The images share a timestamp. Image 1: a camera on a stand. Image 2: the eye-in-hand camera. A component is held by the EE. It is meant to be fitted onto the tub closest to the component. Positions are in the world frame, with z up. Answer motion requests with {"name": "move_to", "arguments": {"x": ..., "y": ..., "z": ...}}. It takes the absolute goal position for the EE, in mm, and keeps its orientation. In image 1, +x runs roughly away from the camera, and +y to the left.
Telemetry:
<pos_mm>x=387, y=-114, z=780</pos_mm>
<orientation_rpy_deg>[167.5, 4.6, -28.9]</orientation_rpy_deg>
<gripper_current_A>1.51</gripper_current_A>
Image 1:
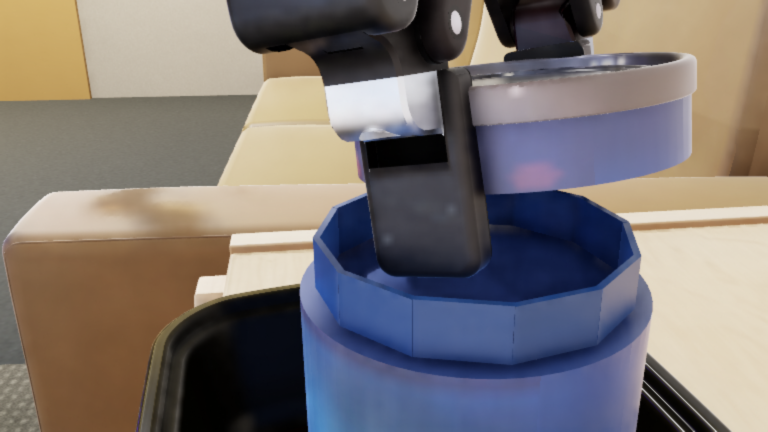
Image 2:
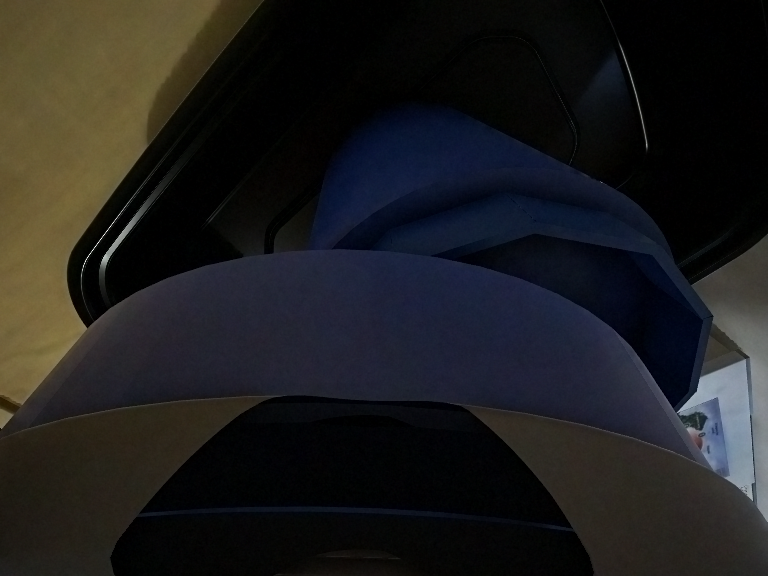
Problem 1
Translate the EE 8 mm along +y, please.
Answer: {"name": "move_to", "arguments": {"x": 387, "y": -106, "z": 780}}
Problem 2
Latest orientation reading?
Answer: [167.5, 4.6, -28.9]
